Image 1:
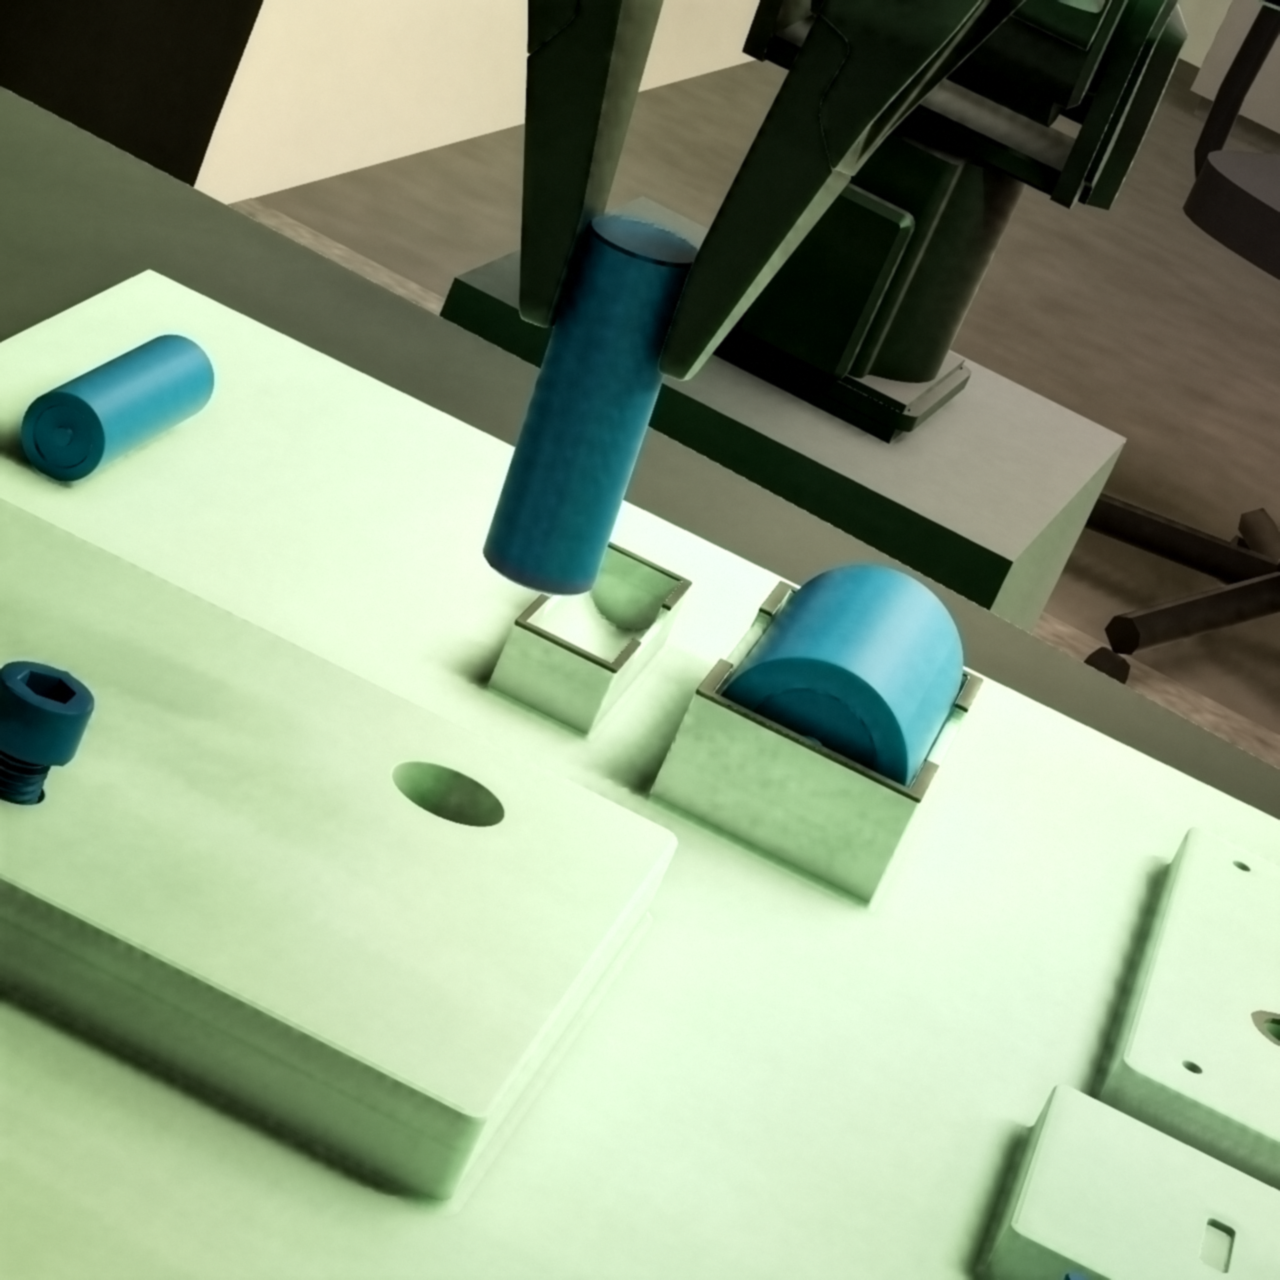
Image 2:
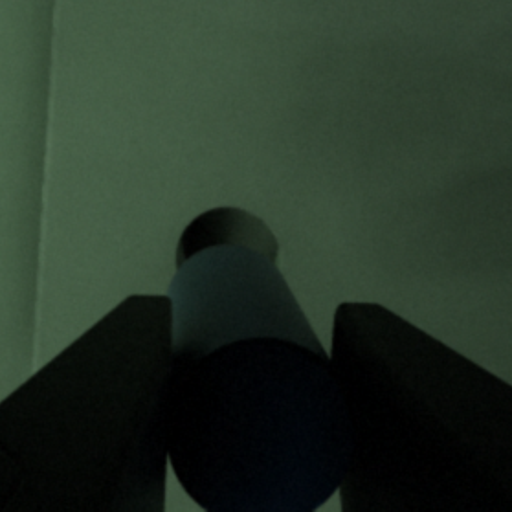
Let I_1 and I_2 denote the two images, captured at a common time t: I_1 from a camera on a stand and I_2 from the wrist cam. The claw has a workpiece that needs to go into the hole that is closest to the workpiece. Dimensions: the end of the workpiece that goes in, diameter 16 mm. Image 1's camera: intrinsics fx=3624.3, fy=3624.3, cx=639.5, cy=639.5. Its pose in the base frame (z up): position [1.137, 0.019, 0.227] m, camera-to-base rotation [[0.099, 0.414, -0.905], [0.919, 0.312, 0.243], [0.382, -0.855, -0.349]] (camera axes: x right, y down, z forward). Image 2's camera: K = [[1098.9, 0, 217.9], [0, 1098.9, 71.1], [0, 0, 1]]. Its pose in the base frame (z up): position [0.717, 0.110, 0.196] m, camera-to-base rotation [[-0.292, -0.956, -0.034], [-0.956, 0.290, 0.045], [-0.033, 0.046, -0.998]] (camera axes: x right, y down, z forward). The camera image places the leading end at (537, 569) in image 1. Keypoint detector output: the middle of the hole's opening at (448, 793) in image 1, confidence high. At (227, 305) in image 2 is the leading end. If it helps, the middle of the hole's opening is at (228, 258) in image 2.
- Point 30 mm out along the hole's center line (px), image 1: (527, 610)
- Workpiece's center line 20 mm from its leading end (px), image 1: (580, 439)
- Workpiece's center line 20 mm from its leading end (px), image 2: (238, 344)
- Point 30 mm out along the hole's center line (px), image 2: (223, 306)
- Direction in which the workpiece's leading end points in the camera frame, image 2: [-0.05, 0.00, 1.00]
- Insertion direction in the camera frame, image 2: [0.03, -0.05, 1.00]
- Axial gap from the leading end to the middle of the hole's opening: 0.0367 m
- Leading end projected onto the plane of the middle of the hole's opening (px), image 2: (233, 246)
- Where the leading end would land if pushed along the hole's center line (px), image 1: (440, 795)
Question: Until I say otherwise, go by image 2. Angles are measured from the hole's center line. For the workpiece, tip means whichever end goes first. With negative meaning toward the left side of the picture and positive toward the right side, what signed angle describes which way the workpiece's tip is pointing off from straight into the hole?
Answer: -5°
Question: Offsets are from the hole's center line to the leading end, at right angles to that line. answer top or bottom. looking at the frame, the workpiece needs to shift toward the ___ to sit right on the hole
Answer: bottom
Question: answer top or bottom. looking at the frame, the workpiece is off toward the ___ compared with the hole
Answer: top
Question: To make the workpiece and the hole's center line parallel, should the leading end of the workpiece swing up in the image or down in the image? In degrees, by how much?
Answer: 3° up
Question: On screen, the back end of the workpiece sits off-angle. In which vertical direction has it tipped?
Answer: Up
